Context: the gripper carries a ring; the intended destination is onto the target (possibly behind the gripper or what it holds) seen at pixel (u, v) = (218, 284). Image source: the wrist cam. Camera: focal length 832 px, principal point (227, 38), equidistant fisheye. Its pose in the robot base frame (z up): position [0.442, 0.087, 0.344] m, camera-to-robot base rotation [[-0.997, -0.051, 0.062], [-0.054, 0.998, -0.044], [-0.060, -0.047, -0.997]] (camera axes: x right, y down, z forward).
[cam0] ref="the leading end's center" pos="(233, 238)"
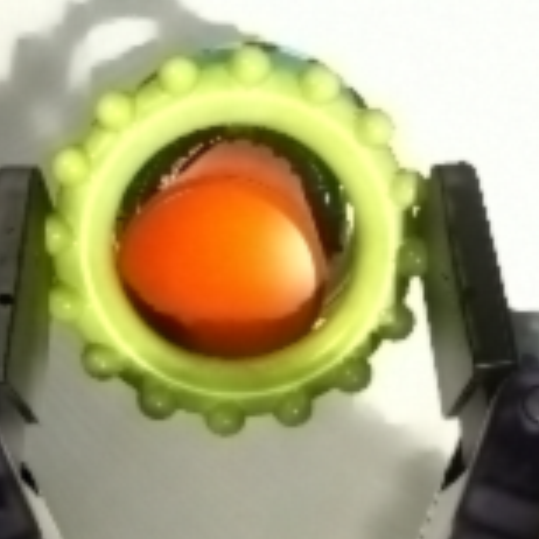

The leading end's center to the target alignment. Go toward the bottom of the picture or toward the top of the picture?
Down
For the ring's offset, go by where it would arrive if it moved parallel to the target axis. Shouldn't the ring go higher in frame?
No
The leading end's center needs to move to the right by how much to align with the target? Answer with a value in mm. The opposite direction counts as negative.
-3.0
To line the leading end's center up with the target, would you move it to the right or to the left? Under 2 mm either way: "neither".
Left
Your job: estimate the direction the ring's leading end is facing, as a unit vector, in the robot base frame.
[0.09, 0.02, -1.00]
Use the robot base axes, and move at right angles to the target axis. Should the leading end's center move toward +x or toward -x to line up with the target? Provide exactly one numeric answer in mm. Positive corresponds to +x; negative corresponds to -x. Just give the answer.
+2.5
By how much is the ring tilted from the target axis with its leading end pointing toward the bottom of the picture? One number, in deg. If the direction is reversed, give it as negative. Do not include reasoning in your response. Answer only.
+1
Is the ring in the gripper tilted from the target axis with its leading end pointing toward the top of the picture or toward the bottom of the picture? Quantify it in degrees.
1° down
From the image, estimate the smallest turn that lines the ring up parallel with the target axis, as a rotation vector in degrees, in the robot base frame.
[-1, 5, 0]
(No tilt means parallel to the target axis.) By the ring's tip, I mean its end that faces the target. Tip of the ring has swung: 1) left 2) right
1
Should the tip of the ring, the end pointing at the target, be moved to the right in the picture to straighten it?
Yes
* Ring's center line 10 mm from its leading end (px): (236, 248)
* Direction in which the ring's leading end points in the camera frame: [-0.03, 0.06, 1.00]
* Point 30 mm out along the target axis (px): (204, 332)
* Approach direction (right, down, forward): [0.06, 0.05, 1.00]
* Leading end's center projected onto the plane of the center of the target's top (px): (234, 234)
